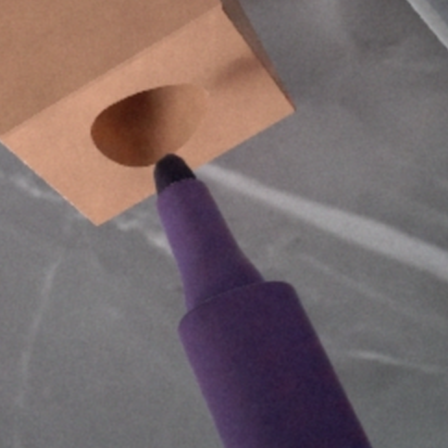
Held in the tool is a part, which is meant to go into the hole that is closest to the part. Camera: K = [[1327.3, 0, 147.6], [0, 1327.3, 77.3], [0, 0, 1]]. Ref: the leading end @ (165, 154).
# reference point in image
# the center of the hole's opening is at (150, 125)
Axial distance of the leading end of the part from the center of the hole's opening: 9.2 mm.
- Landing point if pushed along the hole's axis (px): (143, 104)
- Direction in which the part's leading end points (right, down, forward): [-0.33, -0.72, 0.62]
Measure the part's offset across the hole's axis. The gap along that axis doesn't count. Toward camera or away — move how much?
5 mm away from the camera.
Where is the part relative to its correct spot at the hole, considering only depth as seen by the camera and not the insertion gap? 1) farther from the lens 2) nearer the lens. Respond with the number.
2
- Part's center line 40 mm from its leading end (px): (281, 413)
